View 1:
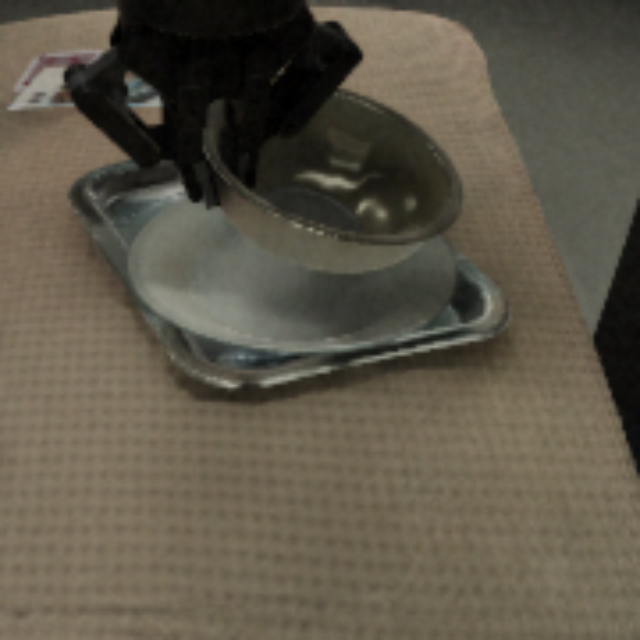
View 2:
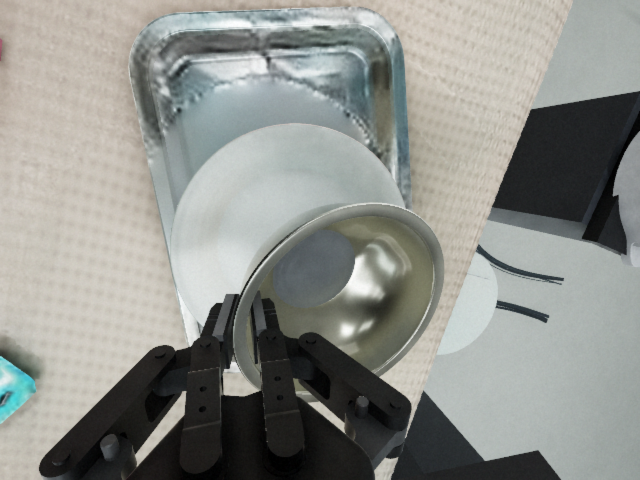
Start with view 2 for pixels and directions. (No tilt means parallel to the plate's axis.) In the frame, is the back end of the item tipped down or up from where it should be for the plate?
down

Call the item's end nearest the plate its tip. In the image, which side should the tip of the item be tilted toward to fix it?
Right

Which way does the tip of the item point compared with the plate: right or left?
Left

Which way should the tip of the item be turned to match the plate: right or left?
Right

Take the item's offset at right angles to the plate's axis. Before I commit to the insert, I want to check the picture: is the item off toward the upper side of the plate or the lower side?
It's off toward the lower side in the picture.

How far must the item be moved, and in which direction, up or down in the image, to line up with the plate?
7.9 mm up

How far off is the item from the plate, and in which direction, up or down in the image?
7.9 mm down

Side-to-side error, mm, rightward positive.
4.9 mm

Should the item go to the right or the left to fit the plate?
It should go to the left.
